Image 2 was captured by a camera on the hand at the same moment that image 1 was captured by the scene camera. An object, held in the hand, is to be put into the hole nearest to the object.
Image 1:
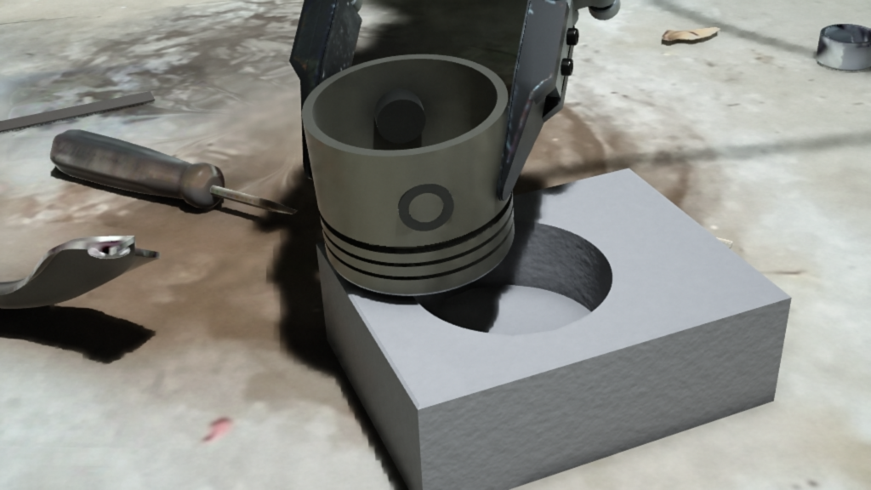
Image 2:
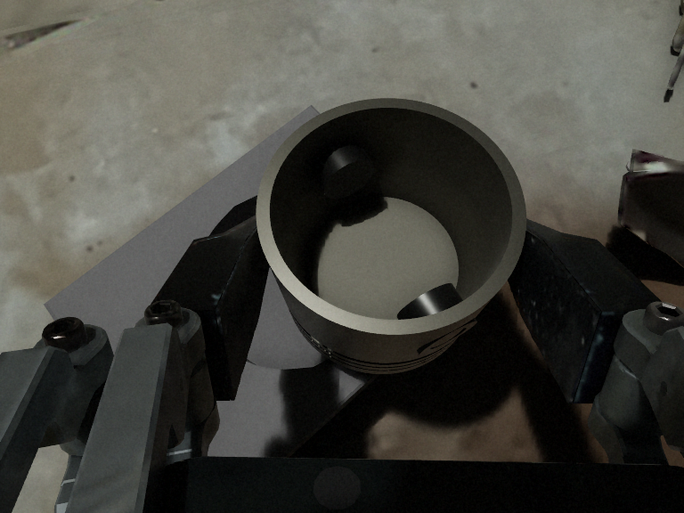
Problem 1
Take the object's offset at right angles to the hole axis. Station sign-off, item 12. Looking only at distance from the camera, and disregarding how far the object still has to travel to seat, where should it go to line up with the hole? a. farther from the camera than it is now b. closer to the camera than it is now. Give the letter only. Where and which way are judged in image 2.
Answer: a
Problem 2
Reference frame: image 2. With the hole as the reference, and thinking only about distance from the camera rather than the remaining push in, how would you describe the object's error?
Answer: Closer to the camera than the target
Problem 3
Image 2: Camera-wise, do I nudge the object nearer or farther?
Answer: farther
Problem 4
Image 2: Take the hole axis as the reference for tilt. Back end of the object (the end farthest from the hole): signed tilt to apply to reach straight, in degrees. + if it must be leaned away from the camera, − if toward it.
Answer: -5°
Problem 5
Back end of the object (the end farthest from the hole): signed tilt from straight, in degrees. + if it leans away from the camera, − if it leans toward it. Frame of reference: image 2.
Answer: 5°
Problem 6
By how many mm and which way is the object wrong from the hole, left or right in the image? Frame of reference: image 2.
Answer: 29.4 mm right
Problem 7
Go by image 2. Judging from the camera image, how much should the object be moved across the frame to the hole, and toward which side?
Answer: 29.4 mm toward the left
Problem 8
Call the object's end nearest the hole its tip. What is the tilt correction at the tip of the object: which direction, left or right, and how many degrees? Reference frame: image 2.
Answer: Right, 2°
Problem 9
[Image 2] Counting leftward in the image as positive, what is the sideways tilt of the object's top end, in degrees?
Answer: -2°
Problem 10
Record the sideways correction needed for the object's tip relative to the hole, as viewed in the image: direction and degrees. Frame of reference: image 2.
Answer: Right, 2°
